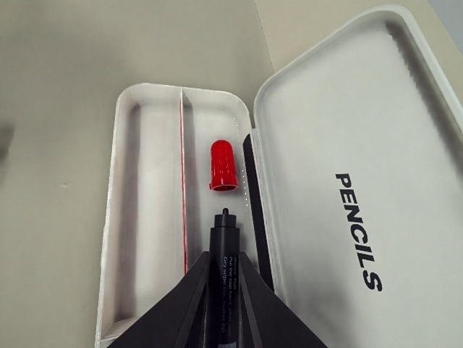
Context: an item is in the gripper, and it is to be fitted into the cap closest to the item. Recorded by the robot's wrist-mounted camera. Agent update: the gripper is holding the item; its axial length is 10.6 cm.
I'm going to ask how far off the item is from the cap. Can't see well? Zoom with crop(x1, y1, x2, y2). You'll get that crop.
crop(170, 160, 310, 300)
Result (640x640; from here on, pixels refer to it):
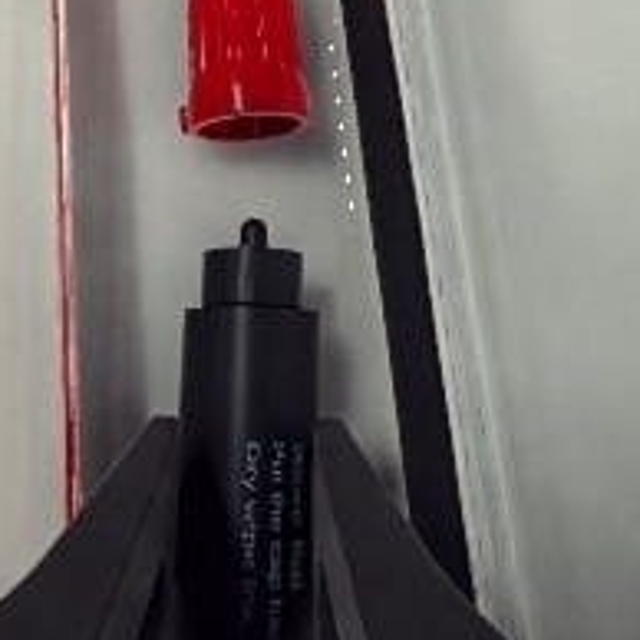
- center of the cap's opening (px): (249, 128)
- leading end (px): (254, 216)
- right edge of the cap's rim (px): (301, 123)
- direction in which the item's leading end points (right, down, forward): [0.02, -0.94, 0.34]
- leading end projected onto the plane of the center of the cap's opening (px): (246, 124)

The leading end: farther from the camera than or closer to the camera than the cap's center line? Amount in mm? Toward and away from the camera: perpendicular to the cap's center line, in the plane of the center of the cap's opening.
closer, 2 mm

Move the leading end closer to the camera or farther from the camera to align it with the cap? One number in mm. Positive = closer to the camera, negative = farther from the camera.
-2
